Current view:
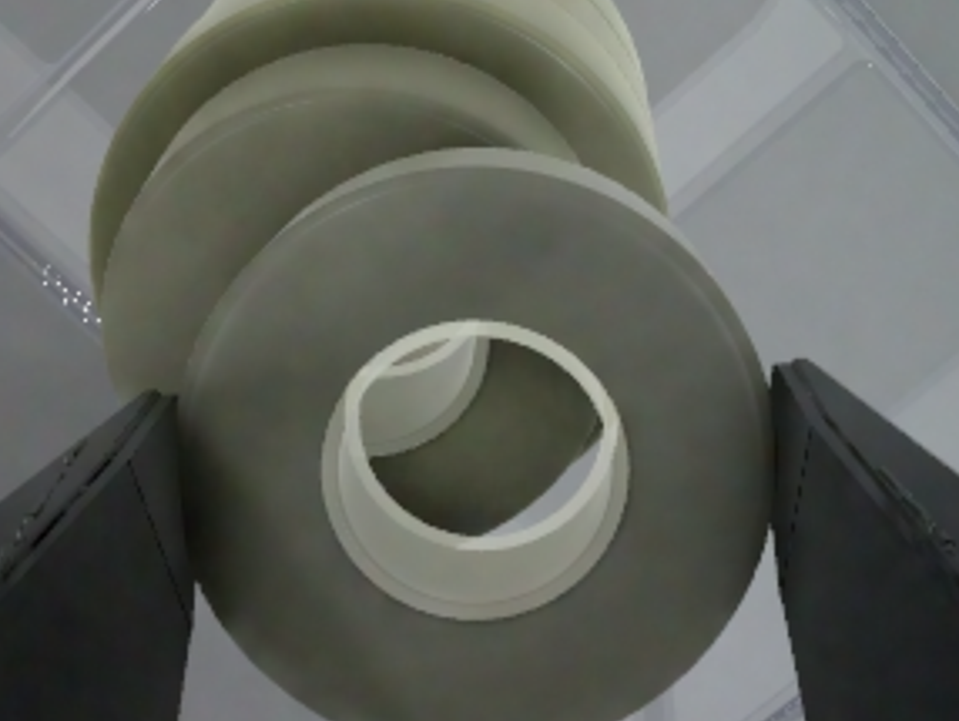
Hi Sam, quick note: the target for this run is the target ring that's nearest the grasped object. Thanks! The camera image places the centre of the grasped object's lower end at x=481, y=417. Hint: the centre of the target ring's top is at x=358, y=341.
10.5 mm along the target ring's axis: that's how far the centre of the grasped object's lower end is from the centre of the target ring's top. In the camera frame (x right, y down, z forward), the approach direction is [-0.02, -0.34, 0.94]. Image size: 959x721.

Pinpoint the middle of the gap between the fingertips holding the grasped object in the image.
x=471, y=359
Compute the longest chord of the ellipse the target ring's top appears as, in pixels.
517 px
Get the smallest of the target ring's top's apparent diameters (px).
470 px
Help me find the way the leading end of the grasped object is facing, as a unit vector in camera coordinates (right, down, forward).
[-0.03, -0.13, 0.99]
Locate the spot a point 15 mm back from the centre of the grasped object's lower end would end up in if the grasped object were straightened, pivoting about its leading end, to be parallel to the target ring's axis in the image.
x=475, y=500
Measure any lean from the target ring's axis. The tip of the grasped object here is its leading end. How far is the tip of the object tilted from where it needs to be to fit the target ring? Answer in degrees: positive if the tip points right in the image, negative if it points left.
+2°
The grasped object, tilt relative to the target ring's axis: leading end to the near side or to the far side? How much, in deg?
Far side, 12°
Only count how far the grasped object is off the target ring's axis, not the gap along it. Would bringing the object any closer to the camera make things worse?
No
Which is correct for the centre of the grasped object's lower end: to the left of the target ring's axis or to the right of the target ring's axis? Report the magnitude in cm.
Right, 1.19 cm
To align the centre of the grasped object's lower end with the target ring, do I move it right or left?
Left
